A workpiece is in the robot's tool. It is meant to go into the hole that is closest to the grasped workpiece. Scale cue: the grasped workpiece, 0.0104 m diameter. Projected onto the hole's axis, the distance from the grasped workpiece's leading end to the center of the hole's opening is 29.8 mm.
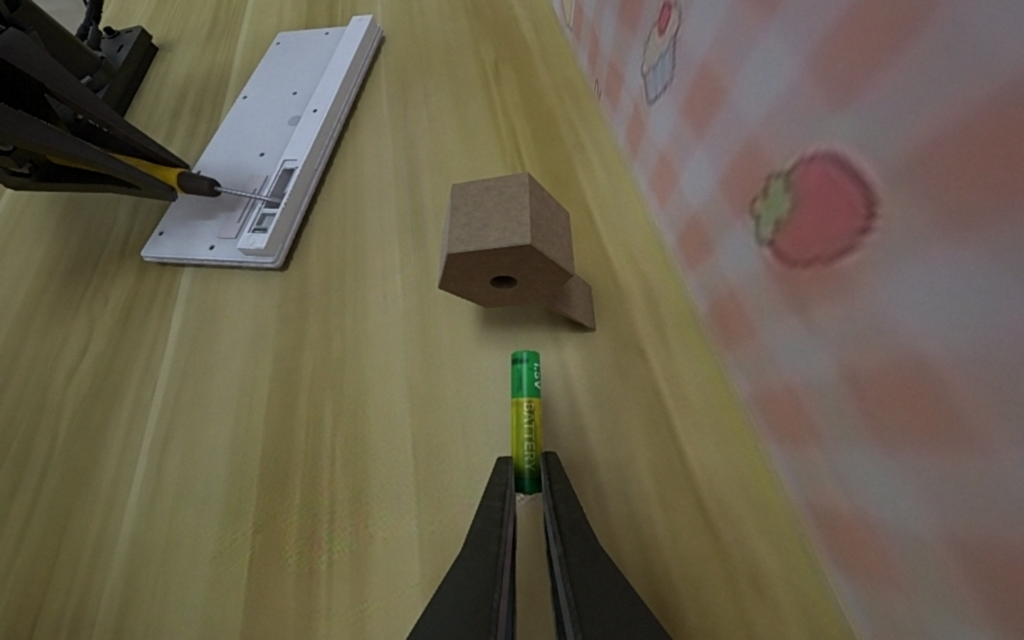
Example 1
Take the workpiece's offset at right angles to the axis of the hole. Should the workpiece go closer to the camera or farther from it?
Farther
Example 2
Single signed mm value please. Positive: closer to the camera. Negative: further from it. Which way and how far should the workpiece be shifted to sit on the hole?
-2.2
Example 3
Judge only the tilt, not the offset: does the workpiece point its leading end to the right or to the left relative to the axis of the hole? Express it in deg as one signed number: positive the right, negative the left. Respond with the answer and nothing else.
0
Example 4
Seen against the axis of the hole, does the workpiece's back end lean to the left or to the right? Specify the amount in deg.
0°
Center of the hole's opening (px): [503, 282]
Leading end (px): [525, 353]
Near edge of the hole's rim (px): [503, 275]
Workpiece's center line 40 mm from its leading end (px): [527, 478]
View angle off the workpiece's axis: 76°
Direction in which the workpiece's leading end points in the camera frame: [0.00, -0.94, 0.34]
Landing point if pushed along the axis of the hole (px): [523, 279]
